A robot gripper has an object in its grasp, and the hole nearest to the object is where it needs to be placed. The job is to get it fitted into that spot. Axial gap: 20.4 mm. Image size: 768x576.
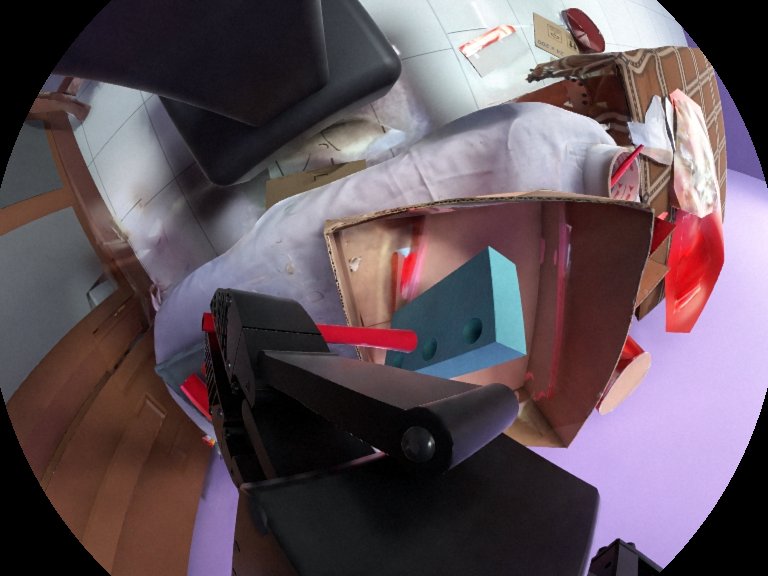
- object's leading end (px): [409, 341]
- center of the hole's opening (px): [429, 349]
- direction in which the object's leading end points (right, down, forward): [0.76, 0.17, 0.62]
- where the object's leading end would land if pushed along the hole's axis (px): [431, 349]
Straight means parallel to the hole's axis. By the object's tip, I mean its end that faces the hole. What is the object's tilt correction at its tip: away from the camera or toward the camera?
The tip needs 18° toward the camera.
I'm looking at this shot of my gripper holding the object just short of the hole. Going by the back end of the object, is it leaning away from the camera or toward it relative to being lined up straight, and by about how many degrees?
Toward the camera, 18°
